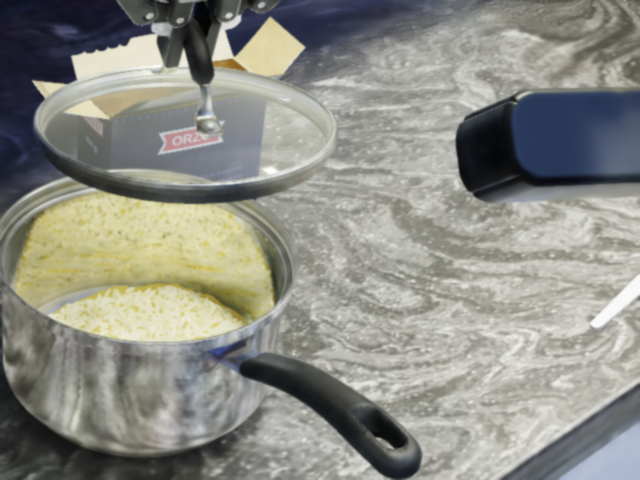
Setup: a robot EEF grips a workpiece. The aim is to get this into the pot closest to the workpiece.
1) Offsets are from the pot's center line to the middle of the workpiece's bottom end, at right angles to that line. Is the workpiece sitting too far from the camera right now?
Yes

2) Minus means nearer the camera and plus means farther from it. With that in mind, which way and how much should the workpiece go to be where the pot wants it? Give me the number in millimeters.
-4.7 mm

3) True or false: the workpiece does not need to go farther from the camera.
True

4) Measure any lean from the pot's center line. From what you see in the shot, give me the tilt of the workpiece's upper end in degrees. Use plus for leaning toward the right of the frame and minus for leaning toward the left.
-3°

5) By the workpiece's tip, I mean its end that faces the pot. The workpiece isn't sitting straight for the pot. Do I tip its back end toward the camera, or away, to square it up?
Toward

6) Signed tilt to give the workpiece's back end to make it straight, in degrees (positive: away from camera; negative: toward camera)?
-8°

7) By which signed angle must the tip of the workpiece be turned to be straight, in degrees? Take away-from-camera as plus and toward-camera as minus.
+8°

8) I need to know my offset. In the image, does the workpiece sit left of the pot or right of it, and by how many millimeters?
Right of it, 17.0 mm
